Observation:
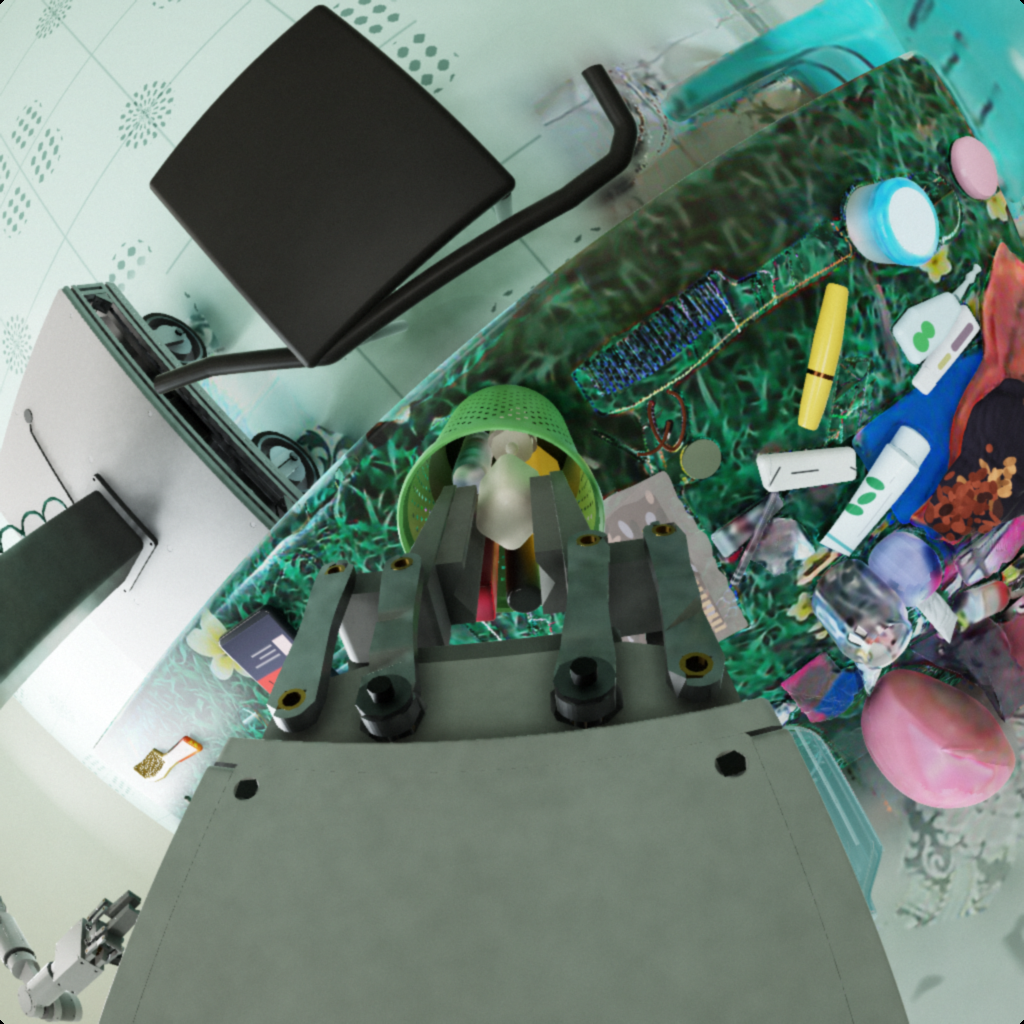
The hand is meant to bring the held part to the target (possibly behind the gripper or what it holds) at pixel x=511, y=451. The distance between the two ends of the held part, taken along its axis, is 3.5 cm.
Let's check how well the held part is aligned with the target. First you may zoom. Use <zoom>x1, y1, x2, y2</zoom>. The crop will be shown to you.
<zoom>450, 440, 550, 540</zoom>
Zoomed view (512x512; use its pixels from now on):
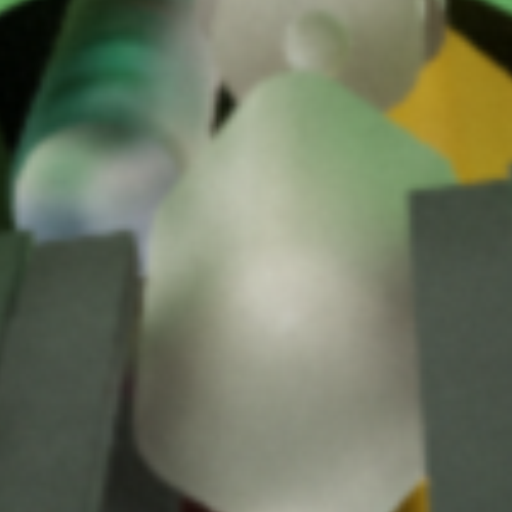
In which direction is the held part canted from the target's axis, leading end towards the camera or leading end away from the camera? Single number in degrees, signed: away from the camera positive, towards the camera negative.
-4
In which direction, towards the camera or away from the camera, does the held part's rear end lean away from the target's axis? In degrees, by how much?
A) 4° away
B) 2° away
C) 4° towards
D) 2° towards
A
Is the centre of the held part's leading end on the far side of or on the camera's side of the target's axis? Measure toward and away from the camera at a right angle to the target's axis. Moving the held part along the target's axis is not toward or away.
far side
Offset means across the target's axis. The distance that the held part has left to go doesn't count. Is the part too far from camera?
Yes
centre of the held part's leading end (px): (305, 213)
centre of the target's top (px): (316, 56)
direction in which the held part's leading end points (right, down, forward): [0.00, -0.48, 0.88]
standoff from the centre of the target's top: 36.5 mm
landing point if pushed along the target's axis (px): (312, 74)
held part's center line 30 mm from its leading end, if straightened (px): (298, 368)
